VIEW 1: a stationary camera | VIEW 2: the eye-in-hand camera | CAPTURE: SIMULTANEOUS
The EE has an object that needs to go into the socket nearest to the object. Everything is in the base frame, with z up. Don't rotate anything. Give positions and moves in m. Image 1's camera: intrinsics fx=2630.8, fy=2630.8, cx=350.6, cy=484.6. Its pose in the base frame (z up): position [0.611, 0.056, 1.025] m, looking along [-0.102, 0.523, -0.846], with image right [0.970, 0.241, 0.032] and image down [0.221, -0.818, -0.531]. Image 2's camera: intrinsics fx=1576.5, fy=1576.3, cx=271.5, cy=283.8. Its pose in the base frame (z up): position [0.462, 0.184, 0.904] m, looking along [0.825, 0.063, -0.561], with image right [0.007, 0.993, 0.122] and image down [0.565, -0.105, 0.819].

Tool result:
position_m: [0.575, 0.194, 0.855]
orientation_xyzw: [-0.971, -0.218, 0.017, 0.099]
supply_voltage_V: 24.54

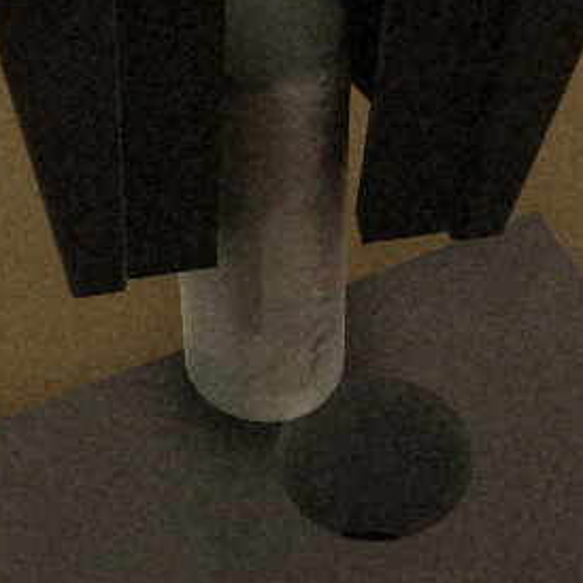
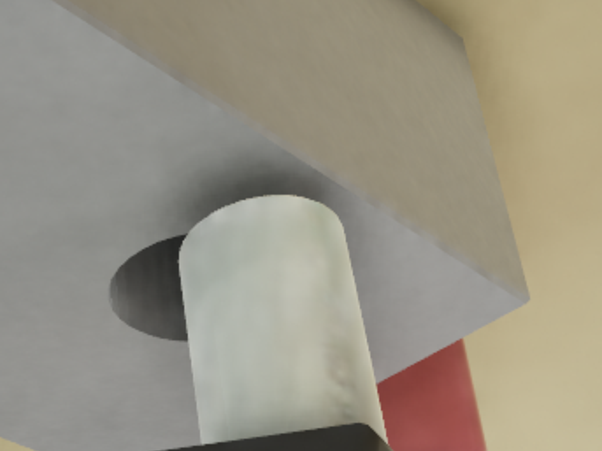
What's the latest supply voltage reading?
24.54 V
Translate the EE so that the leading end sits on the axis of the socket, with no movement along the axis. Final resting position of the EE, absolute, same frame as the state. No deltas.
[0.587, 0.189, 0.855]
